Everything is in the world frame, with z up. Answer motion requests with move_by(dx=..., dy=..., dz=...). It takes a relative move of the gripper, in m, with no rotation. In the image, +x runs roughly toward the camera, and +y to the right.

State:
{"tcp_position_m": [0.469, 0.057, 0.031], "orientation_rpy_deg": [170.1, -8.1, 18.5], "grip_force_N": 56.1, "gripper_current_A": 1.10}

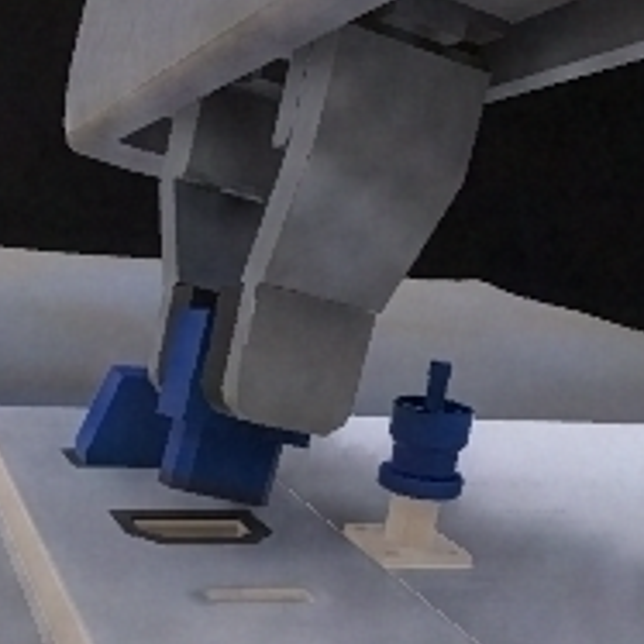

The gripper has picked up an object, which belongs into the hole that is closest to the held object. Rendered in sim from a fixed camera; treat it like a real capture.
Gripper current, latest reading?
1.10 A
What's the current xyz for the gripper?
[0.469, 0.057, 0.031]
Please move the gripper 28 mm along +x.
move_by(dx=0.028, dy=0.000, dz=0.000)
